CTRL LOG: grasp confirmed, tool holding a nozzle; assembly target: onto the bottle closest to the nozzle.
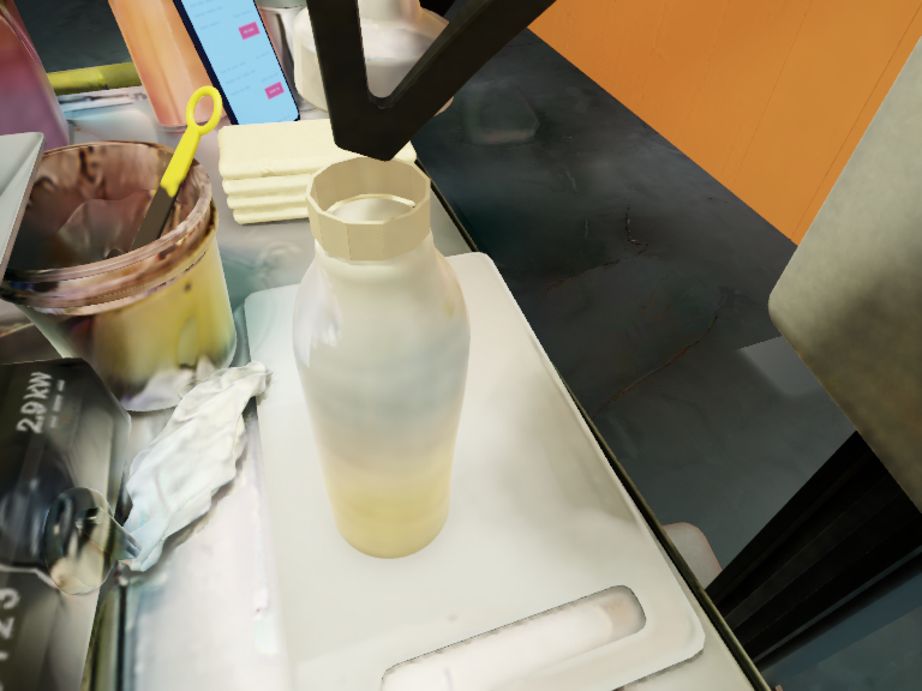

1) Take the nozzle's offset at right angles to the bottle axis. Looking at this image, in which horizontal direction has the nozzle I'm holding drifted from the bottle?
To the right.
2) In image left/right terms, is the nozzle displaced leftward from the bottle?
No
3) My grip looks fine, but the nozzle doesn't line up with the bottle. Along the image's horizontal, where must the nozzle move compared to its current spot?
To the left of it.
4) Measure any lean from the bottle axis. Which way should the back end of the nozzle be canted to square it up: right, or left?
It should be canted left.
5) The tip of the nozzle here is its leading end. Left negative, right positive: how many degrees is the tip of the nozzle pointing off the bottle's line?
-5°
